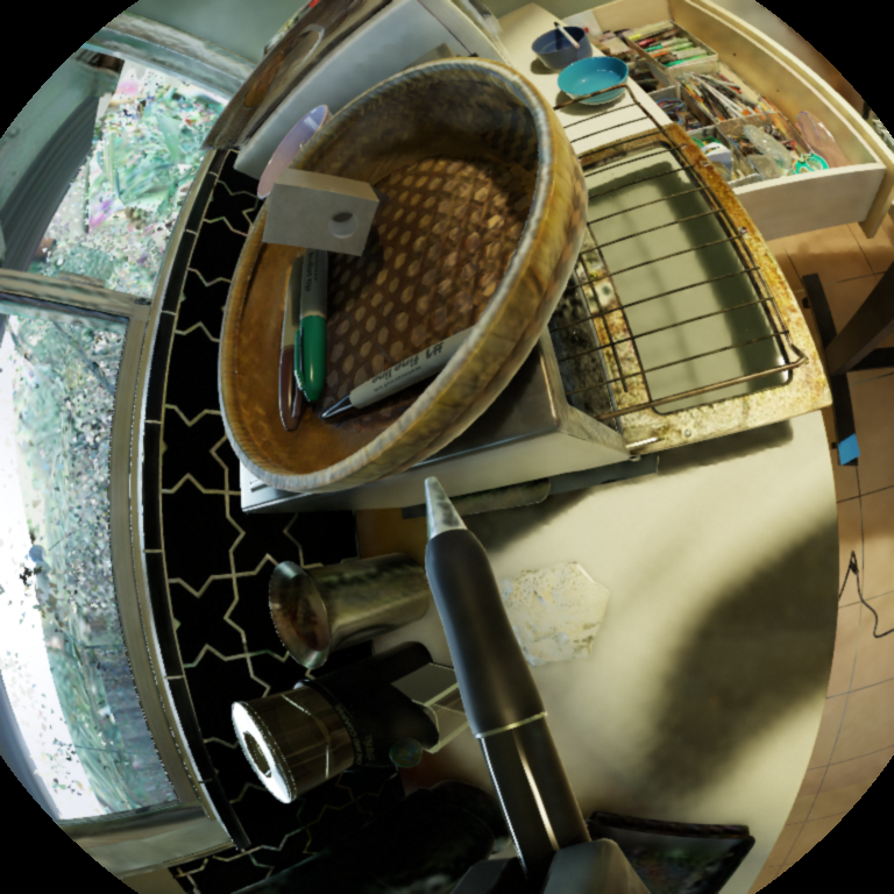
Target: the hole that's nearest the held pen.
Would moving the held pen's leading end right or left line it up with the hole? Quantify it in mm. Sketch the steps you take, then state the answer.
Leading end at (430, 480), hole at (343, 224)
Gap along the axis ≈ 158.3 mm
Pushed straight in, it lands at (357, 231)
Its miss has a component of 12.2 px right
Scale that way ≈ 1.92 px/mm
Offset = 12.2 / 1.92 = 6.4 mm
Final answer: 6.4 mm left

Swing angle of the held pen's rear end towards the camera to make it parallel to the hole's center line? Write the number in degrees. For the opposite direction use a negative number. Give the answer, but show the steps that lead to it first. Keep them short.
If it were straight, the held pen would be seen about 58° from end-on
It's seen about 51° from end-on
Its rear end leans 58 - 51 = 7° towards the camera, so its leading end points away from the camera
Final answer: -7

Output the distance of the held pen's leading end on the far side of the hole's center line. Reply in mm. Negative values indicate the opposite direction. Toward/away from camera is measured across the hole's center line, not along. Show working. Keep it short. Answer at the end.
Leading end at (430, 480), hole at (343, 224)
Gap along the axis ≈ 158.3 mm
Pushed straight in, it lands at (357, 231)
Its miss has a component of 9.7 px away from the camera
Scale that way ≈ 1.72 px/mm
Offset = 9.7 / 1.72 = 5.6 mm
Final answer: 5.6

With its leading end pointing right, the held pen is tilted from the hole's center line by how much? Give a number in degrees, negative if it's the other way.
0

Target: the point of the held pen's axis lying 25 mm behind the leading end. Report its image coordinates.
(466, 593)

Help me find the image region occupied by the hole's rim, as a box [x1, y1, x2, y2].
[328, 210, 358, 238]

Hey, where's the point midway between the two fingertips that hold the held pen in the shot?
(571, 887)

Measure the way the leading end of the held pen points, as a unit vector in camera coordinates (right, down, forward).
[-0.26, -0.69, 0.68]

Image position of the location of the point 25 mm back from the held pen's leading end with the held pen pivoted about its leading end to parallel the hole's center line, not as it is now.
(468, 597)
